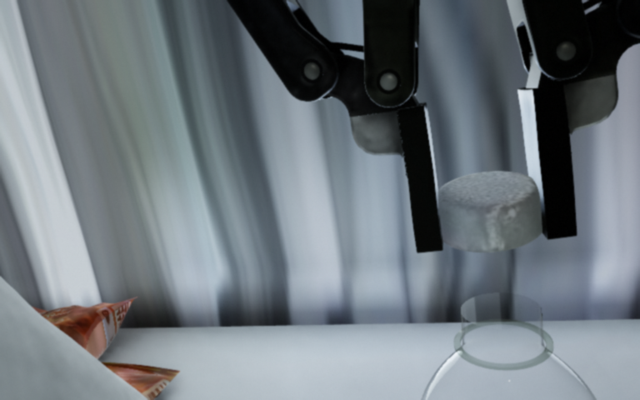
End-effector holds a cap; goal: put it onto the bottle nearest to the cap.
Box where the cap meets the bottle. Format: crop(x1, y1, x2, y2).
crop(370, 110, 640, 380)
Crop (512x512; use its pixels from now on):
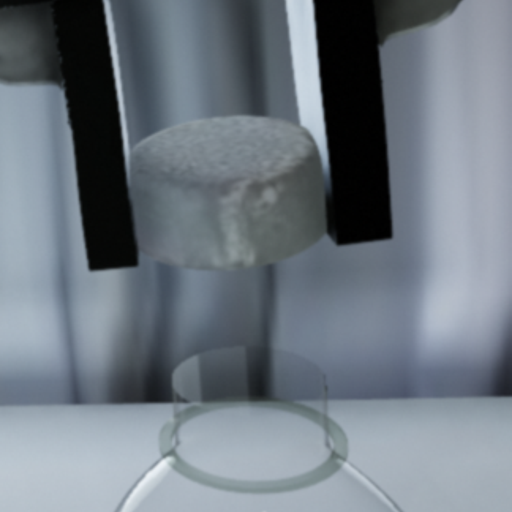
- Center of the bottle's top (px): [247, 378]
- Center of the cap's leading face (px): [227, 223]
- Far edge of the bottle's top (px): [244, 346]
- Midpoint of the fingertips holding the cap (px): [231, 241]
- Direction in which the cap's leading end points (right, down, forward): [0.21, 0.91, 0.36]
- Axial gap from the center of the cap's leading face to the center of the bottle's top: 25.5 mm
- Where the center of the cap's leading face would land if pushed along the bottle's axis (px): [238, 383]
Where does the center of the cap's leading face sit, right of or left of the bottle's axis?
Left
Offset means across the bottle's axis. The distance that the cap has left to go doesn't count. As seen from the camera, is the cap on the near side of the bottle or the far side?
near
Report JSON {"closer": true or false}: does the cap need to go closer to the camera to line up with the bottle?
{"closer": false}
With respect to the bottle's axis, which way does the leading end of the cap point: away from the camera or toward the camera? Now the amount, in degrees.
Away, 7°
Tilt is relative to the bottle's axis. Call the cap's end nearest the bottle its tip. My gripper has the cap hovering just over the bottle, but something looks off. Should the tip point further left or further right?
Further left.
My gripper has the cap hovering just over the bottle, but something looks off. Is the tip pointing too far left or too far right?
Too far right.
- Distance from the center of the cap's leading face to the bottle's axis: 2.0 mm
